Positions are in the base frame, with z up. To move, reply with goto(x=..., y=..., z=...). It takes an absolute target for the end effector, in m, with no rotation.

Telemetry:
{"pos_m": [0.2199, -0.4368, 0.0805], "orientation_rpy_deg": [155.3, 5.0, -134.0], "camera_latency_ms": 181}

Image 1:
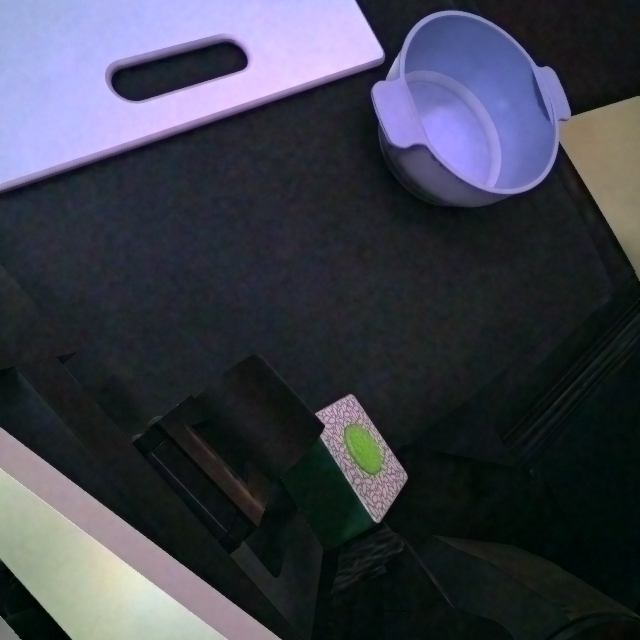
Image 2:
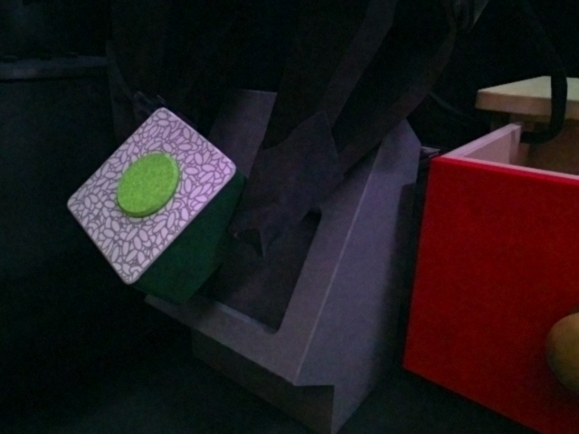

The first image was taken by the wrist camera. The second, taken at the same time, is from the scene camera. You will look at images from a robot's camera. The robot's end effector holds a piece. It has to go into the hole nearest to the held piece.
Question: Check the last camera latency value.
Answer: 181 ms
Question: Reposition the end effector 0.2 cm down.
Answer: goto(x=0.2199, y=-0.4368, z=0.0785)
